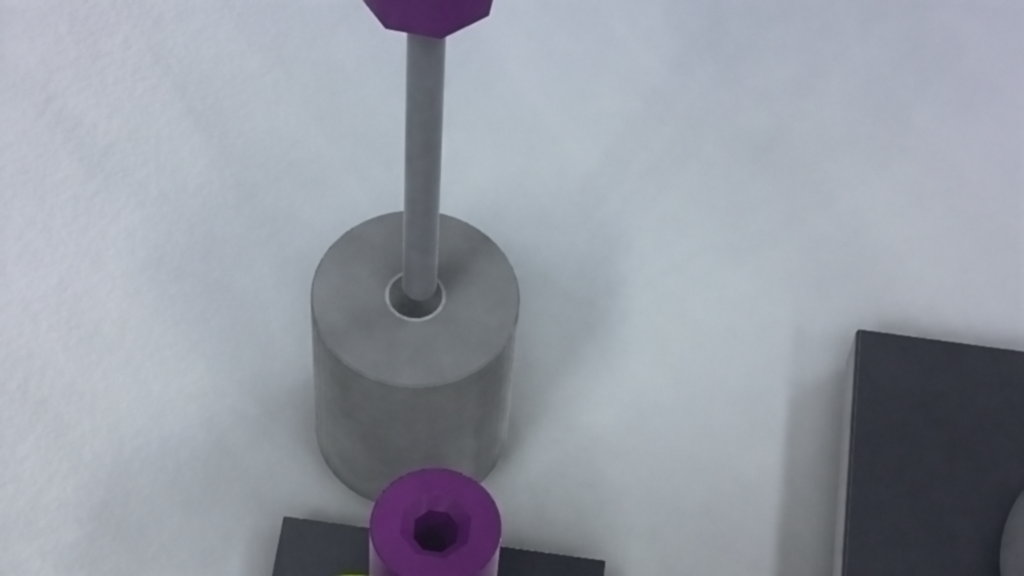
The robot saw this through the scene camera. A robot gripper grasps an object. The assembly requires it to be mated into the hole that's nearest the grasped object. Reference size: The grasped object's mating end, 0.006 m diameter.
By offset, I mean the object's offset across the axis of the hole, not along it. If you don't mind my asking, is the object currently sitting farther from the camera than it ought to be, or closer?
closer
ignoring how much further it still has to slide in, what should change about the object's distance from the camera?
make it farther
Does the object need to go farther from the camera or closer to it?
Farther from the camera, by 1.4 mm.
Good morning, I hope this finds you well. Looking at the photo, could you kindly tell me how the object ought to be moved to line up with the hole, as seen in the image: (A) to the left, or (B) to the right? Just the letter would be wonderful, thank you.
A
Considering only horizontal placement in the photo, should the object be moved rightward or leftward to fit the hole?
It should be moved leftward.
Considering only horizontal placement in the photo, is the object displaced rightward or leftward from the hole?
It's displaced rightward.
